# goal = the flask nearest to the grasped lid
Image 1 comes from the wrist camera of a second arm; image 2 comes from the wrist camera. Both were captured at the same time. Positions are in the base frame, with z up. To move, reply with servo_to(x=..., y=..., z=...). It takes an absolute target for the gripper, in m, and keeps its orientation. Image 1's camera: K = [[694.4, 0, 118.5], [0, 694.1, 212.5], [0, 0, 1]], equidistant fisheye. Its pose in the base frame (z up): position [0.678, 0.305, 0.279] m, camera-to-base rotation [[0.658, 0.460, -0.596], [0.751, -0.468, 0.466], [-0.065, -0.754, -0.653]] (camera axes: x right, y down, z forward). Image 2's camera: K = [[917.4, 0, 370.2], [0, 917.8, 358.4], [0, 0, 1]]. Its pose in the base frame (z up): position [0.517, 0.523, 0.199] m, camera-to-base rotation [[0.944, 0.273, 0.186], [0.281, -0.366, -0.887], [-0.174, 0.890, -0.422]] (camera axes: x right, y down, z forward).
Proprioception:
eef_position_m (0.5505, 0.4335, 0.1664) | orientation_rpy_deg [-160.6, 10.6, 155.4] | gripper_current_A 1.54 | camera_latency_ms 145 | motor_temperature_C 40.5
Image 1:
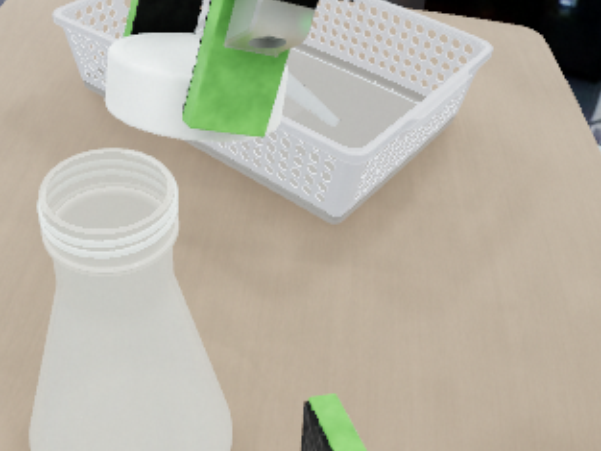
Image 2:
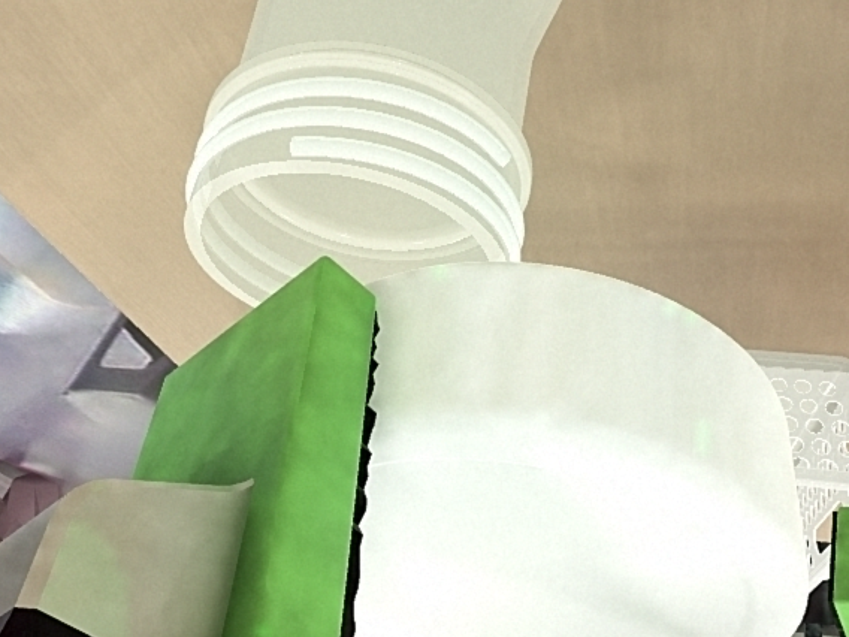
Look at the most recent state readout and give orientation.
[-160.6, 10.6, 155.4]
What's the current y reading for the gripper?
0.4335
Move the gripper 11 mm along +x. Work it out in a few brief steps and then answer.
Now at (0.5505, 0.4335, 0.1664)
Move by (0.0110, 0.0000, 0.0000)
x: 0.5505 + 0.0110 = 0.5615
y: 0.4335 + 0.0000 = 0.4335
z: 0.1664 + 0.0000 = 0.1664
Answer: servo_to(x=0.5615, y=0.4335, z=0.1664)
